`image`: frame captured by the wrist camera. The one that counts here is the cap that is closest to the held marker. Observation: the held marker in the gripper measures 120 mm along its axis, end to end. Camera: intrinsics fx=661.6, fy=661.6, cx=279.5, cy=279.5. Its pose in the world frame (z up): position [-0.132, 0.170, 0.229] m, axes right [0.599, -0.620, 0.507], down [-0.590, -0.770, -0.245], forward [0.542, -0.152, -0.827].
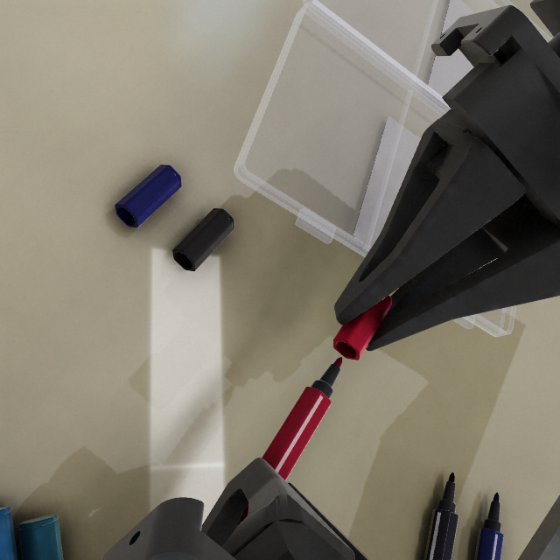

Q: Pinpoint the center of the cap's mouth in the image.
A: (346, 350)
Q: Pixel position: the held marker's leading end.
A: (341, 357)
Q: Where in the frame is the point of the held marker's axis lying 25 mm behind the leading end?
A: (307, 414)
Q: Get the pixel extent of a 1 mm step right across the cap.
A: 2.9
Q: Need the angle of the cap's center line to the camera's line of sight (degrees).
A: 62
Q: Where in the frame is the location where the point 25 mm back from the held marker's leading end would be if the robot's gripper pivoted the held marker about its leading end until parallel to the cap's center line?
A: (305, 414)
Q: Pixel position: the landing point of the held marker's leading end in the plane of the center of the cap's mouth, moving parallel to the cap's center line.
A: (345, 351)
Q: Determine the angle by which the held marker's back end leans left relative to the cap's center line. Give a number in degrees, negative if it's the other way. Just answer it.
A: -1
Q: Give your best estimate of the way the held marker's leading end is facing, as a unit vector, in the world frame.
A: [0.99, 0.14, 0.00]
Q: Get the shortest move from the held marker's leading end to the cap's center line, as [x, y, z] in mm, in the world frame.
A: [-0.1, 0.7, 1.5]
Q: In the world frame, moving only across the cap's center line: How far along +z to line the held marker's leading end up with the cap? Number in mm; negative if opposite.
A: +1.5
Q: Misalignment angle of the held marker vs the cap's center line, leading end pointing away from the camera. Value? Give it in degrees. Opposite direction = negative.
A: +1
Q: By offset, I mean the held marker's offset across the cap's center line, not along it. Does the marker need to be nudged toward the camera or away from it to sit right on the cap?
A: Toward it
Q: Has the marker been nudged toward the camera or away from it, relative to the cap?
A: Away from it
